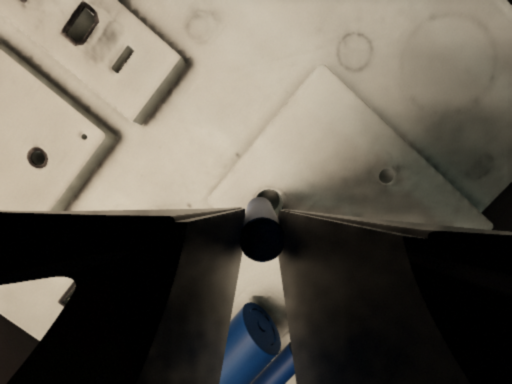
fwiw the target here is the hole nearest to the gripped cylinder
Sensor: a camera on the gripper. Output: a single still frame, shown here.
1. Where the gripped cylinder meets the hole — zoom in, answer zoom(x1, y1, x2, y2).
zoom(220, 160, 320, 260)
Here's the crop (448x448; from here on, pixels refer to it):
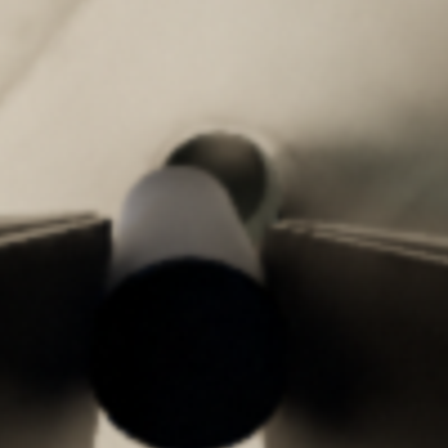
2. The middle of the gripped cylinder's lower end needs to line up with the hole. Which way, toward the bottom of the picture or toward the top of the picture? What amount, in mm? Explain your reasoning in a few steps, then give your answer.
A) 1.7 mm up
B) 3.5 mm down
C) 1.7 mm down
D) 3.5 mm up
Leading end at [177, 221], hole at [218, 194]
Gap along the axis ≈ 1.2 mm
Pushed straight in, it lands at [176, 219]
Its miss has a component of 24.9 px toward the bottom of the picture
Scale that way ≈ 7.16 px/mm
Offset = 24.9 / 7.16 = 3.5 mm
Answer: D
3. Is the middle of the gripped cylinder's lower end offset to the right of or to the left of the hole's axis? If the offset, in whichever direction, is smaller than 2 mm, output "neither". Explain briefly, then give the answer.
Leading end at [177, 221], hole at [218, 194]
Gap along the axis ≈ 1.2 mm
Pushed straight in, it lands at [176, 219]
Its miss has a component of 41.9 px left
Scale that way ≈ 7.25 px/mm
Offset = 41.9 / 7.25 = 5.8 mm
Answer: Left
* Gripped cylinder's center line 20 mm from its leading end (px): [180, 259]
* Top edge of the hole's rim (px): [219, 131]
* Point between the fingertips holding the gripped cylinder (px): [176, 256]
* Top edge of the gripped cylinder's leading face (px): [177, 164]
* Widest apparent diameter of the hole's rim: 125 px
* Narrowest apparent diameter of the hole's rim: 123 px
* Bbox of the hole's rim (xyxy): [156, 132, 280, 255]
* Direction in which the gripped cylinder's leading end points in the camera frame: [0.00, -0.11, 0.99]
